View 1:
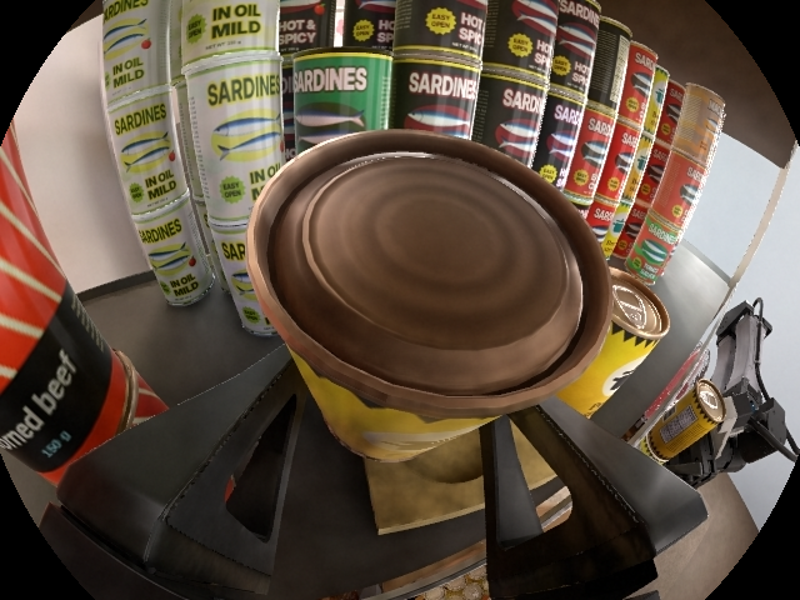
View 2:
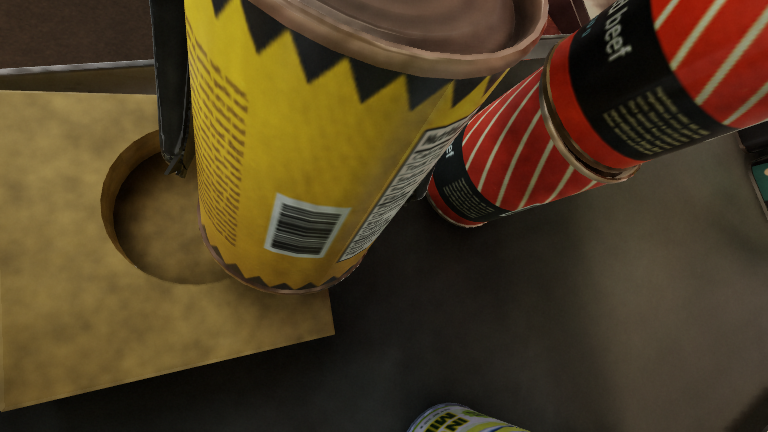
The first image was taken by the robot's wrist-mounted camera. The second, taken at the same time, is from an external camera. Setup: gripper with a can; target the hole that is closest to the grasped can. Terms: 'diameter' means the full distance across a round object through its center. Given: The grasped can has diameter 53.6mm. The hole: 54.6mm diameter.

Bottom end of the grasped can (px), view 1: (389, 393)
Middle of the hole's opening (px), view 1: (450, 423)
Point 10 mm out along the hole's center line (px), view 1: (455, 413)
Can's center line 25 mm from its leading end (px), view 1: (396, 371)
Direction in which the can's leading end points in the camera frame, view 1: [-0.13, 0.56, 0.82]
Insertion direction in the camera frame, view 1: [-0.07, 0.75, 0.65]
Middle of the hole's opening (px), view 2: (199, 201)
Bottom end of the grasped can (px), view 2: (291, 213)
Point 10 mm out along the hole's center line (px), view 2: (199, 193)
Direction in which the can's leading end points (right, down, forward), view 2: [-0.34, 0.46, 0.82]
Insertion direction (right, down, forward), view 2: [-0.40, 0.21, 0.89]
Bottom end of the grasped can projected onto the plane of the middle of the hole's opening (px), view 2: (281, 224)
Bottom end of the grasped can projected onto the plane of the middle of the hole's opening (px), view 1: (387, 413)

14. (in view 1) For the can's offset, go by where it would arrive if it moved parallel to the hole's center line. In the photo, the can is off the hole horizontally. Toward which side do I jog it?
The right side

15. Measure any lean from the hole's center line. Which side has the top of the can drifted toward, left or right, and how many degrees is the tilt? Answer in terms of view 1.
Right, 7°

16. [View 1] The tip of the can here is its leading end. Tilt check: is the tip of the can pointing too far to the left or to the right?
left

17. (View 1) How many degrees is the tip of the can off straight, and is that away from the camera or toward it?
13°, away from the camera

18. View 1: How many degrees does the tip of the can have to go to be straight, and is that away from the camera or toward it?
13°, toward the camera
